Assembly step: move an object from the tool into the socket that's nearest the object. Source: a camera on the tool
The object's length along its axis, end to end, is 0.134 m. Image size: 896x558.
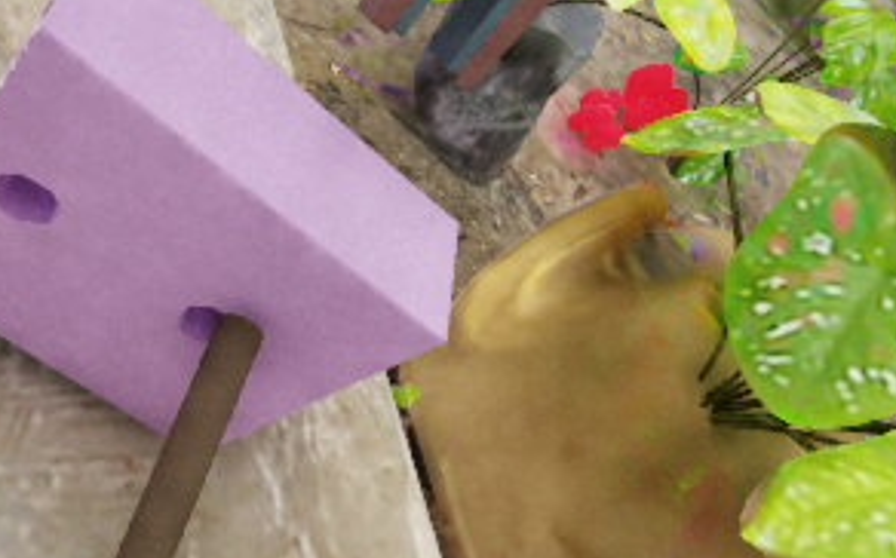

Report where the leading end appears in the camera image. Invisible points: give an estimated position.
(241, 327)
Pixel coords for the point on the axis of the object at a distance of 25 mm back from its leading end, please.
(206, 409)
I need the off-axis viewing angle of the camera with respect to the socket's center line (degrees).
52°
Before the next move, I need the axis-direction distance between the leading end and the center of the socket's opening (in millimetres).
1 mm
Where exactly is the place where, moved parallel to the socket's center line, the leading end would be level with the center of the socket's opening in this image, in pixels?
(242, 323)
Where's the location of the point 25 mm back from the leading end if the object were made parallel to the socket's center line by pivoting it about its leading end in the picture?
(219, 406)
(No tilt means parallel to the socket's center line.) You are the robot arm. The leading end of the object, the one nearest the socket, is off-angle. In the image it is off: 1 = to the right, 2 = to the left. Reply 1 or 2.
1
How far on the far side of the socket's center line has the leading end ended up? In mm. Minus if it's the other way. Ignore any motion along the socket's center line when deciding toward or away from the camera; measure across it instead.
-5
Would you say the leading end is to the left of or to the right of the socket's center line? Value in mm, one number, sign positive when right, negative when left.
8
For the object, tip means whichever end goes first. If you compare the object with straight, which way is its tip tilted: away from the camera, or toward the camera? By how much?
Toward the camera, 8 degrees
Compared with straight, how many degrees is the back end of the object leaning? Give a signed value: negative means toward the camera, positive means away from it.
+8°
